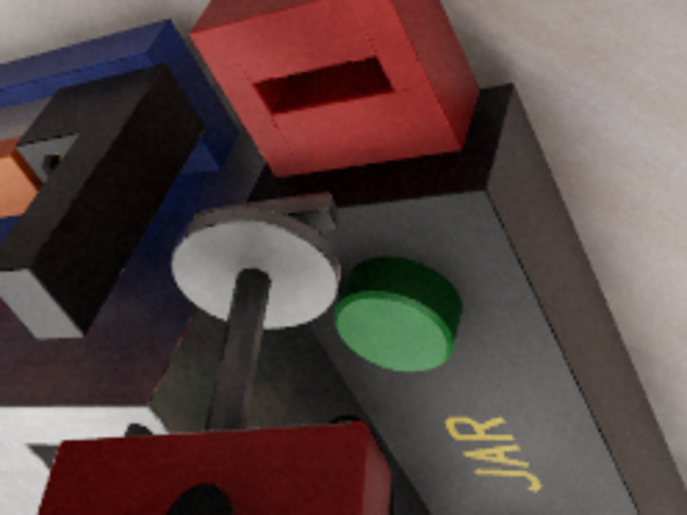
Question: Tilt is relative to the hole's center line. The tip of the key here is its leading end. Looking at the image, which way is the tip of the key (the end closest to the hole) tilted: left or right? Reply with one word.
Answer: left
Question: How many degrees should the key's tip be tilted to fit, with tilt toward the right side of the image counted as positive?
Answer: 11°
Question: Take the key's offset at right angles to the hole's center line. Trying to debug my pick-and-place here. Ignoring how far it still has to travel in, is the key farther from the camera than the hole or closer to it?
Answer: Closer
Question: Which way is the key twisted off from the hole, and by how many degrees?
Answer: Clockwise, 8°
